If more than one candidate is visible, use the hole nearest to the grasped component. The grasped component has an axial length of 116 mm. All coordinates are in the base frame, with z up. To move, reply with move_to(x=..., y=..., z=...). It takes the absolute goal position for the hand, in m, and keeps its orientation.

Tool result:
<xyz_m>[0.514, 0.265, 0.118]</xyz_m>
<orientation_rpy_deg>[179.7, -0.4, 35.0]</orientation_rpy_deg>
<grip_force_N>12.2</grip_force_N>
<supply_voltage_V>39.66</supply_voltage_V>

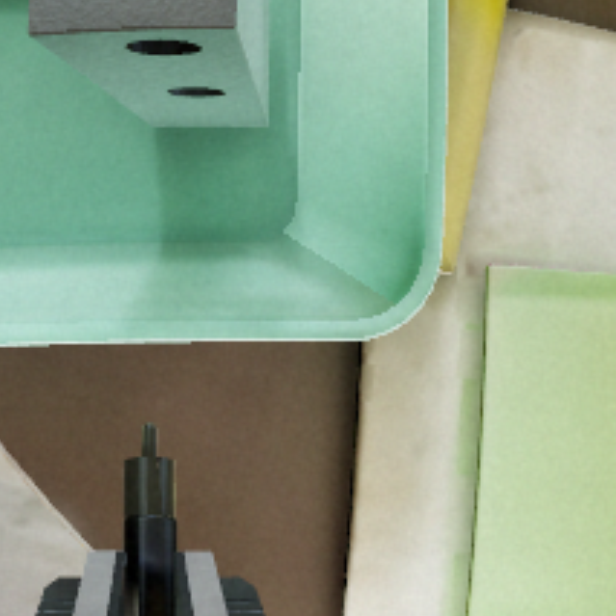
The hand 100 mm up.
move_to(x=0.514, y=0.265, z=0.218)
